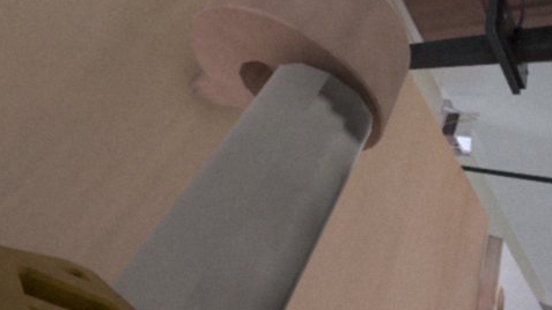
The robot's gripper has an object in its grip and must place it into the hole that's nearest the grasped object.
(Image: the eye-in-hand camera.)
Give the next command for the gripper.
Swing the object's rear end 3° right, pivoting on its leading end. Move the object 11.0 mm left and 17.1 mm away from the camera. Then slide it straight in.
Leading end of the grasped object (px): (320,102)
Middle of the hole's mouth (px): (277,93)
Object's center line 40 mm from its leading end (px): (212,272)
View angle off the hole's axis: 65°
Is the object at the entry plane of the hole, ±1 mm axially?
No
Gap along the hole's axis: 4.1 mm
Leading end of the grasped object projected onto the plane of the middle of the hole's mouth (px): (327,89)
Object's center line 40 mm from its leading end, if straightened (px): (222,278)
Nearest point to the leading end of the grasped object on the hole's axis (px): (270,104)
